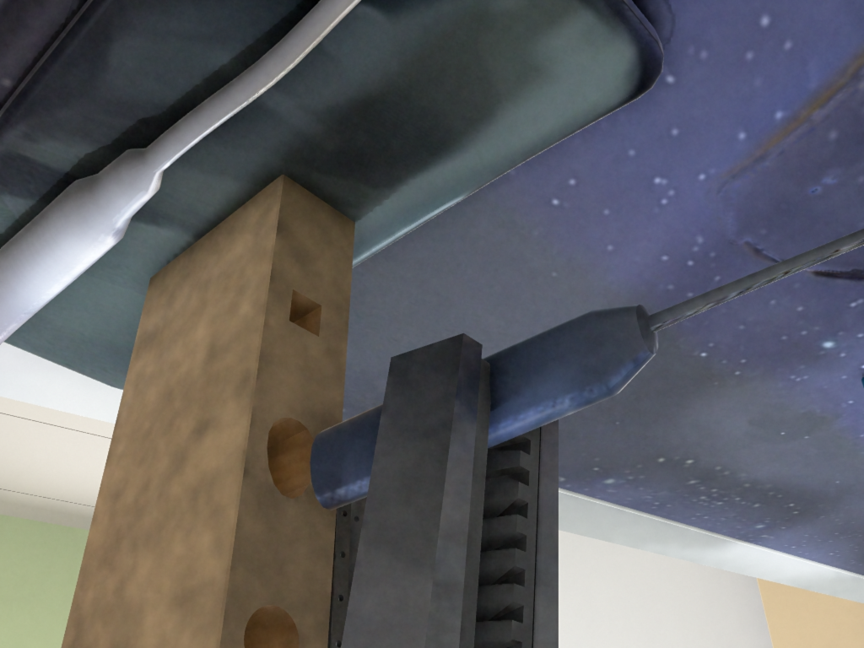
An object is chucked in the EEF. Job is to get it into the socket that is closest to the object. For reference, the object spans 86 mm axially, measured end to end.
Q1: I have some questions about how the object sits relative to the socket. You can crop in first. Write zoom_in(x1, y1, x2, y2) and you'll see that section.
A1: zoom_in(200, 258, 590, 648)
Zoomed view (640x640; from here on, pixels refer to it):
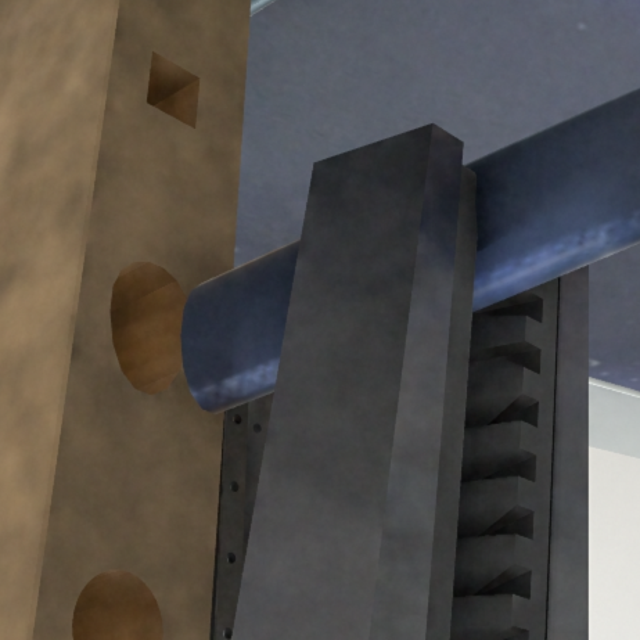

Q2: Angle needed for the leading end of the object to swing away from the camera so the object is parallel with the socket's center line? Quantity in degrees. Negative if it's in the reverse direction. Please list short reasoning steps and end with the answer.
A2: If it were straight, the object would be seen about 46° from end-on
It's seen about 45° from end-on
Its tail end leans 46 - 45 = 1° closer to the camera, so its leading end points farther from the camera
Answer: -1

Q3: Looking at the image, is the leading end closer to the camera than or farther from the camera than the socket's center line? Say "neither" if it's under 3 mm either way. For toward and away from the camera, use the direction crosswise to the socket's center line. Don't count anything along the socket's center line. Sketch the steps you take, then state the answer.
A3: Leading end at (209, 349), socket at (149, 326)
Gap along the axis ≈ 10.8 mm
Pushed straight in, it lands at (133, 382)
Its miss has a component of 36.9 px closer to the camera
Scale that way ≈ 7.74 px/mm
Offset = 36.9 / 7.74 = 4.8 mm
Answer: closer

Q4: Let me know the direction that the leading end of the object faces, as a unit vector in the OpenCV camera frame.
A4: [-0.73, 0.38, 0.56]

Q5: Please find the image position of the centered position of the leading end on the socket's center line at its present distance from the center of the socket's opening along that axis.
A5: (224, 292)

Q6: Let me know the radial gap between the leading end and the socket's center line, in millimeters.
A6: 6.4 mm
